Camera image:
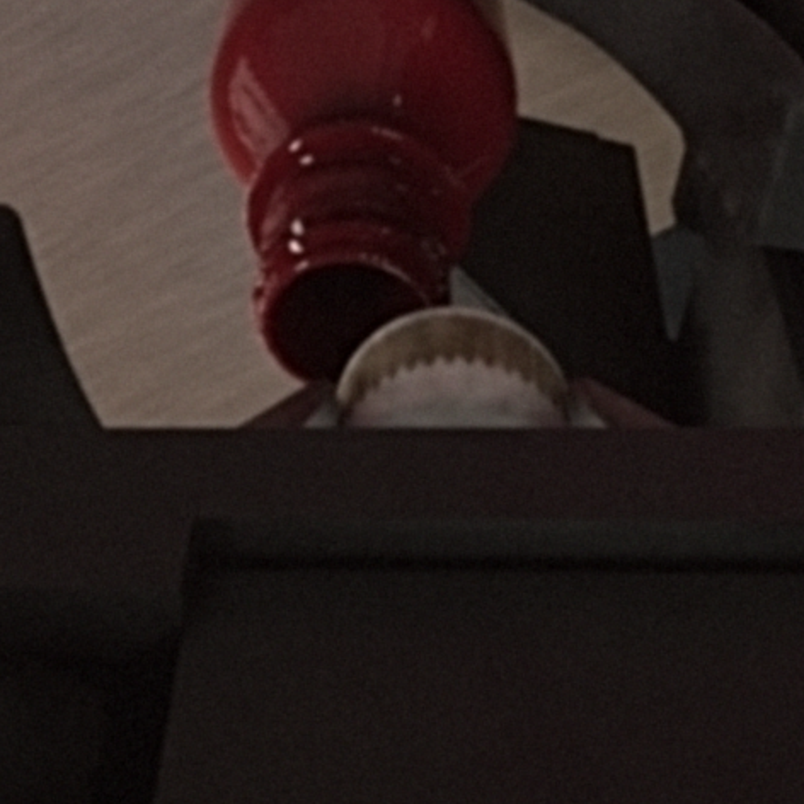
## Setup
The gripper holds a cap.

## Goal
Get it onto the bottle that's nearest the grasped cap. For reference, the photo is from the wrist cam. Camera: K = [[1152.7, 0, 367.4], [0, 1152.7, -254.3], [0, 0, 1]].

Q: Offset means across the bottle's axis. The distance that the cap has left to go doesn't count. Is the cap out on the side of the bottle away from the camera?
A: Yes
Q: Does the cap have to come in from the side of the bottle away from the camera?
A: Yes
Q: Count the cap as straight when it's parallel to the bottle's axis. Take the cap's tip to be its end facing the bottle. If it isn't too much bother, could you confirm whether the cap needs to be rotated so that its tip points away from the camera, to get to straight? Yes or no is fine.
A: No
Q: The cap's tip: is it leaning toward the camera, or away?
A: away
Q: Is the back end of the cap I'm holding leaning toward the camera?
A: Yes.
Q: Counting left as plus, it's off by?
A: -13.4 mm
